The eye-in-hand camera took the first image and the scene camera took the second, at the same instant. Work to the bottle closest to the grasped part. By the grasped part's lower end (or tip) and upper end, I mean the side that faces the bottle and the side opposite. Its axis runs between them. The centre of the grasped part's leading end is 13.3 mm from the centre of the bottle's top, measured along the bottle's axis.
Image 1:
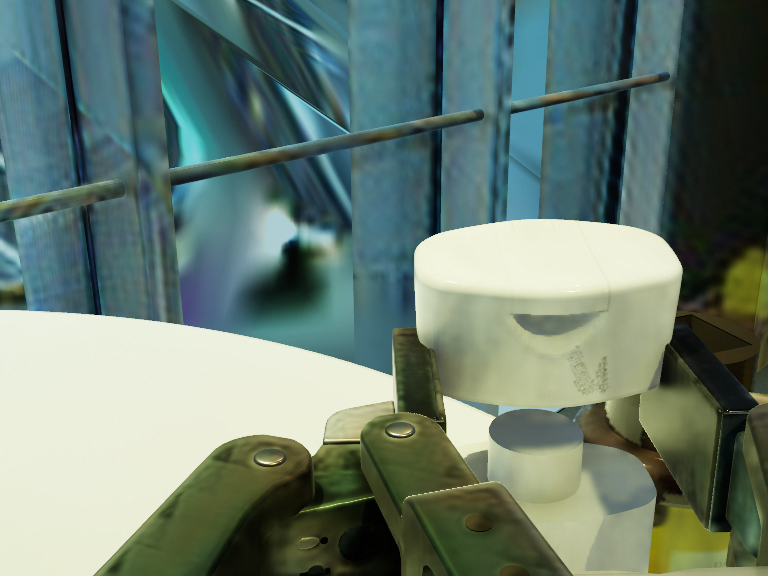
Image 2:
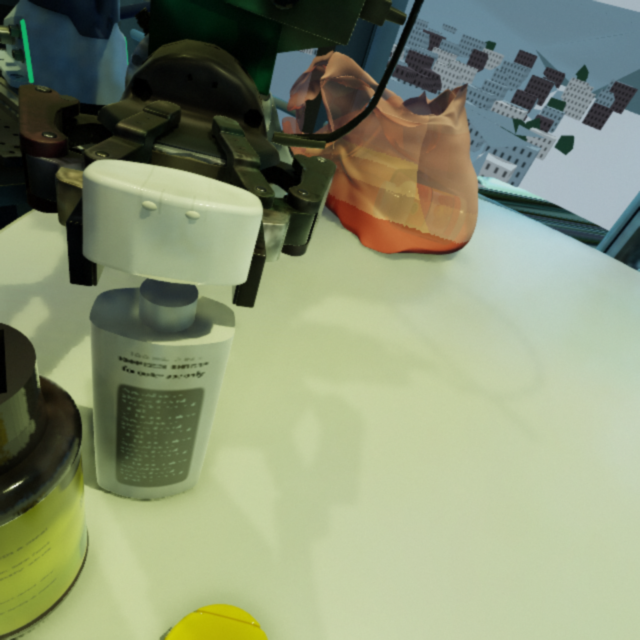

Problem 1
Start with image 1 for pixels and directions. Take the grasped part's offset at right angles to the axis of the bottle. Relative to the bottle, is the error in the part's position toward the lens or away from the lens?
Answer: Away from the lens

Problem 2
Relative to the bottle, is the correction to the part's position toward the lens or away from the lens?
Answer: Toward the lens

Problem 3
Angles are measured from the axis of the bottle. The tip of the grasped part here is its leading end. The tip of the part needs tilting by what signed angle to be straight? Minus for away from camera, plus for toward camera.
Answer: +8.4°

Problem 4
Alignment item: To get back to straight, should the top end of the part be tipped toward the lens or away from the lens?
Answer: The top end should be tipped 8.4° away from the lens.
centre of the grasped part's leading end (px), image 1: (538, 361)
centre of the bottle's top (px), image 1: (535, 430)
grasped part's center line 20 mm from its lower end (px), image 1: (544, 268)
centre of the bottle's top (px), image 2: (169, 290)
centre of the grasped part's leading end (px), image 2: (170, 259)
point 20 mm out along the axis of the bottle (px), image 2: (175, 236)
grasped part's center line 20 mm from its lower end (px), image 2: (178, 194)
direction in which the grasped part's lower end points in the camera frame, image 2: [-0.27, 0.84, 0.47]
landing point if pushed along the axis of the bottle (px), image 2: (167, 294)
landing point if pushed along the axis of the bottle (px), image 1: (535, 423)
